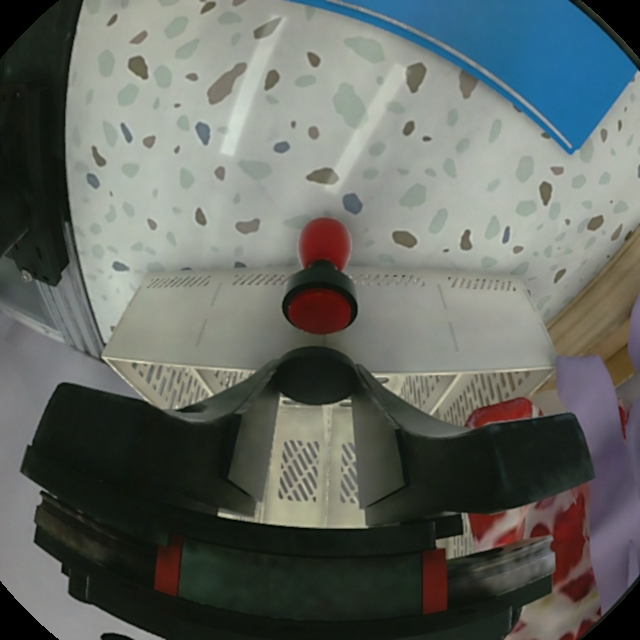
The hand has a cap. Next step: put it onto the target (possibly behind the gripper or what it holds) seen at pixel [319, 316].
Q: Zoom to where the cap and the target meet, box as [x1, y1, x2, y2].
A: [250, 260, 420, 430]
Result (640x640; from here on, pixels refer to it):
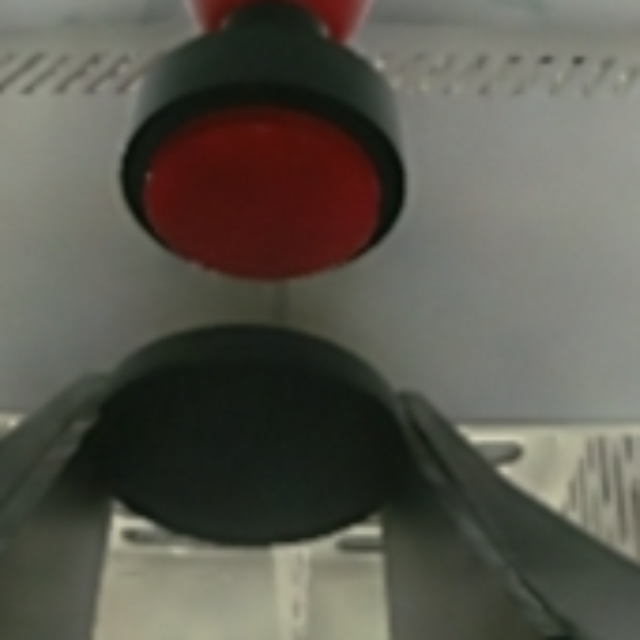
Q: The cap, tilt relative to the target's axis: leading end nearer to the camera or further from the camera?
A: Further
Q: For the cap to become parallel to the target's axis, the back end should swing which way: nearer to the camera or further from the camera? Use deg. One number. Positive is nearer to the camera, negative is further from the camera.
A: -7.5
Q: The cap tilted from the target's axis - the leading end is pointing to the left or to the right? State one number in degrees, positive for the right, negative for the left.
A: -0.4
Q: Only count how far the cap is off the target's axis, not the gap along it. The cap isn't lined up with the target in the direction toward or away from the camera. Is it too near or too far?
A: Too far
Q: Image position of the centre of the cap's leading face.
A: [249, 426]
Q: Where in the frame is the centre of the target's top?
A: [260, 211]
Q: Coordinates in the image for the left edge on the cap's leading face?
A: [95, 414]
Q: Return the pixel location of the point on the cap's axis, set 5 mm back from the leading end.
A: [247, 457]
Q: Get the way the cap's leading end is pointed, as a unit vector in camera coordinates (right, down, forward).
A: [0.04, -0.67, 0.75]
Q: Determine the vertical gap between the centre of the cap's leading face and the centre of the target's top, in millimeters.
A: 24.1
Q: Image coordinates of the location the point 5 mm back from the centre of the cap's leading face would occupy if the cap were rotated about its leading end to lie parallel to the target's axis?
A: [247, 460]
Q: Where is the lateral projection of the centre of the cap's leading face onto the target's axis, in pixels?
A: [249, 364]
